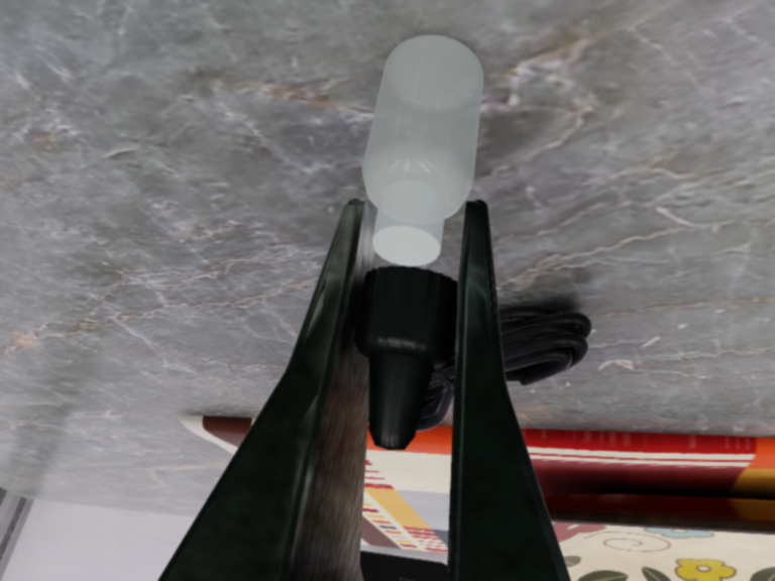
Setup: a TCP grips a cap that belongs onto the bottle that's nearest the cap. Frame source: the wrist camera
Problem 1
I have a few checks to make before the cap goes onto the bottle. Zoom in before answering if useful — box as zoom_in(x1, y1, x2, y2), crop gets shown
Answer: zoom_in(210, 100, 610, 500)
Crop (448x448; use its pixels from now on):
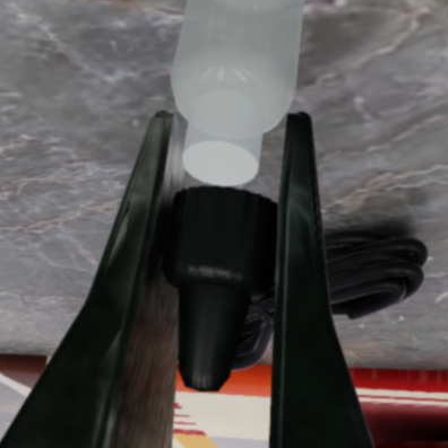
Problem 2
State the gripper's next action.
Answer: Tilt the cap's tail end 14° closer to the camera, pivoting on its leading end. Shift the cap 2.0 mm left and 3.6 mm farther from the camera. Then guide it straight on.
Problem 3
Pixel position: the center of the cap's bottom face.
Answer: (227, 204)
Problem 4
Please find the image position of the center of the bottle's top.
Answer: (219, 164)
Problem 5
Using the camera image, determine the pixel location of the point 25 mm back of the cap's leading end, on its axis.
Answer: (202, 385)
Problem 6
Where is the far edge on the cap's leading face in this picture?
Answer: (224, 219)
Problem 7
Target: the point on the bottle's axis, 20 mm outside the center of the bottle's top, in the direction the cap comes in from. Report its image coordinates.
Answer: (200, 283)
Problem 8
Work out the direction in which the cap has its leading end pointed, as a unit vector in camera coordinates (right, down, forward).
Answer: [0.14, -0.95, 0.29]
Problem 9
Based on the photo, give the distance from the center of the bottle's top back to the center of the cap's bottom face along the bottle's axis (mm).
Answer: 9.1 mm
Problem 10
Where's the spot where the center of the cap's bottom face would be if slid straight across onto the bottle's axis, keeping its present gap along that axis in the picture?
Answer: (211, 215)
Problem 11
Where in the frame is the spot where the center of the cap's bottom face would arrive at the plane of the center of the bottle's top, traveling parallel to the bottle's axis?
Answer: (235, 152)
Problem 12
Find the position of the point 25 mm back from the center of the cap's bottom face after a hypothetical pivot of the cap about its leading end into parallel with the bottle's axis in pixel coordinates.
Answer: (202, 375)
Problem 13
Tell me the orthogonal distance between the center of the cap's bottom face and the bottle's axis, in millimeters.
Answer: 4.1 mm
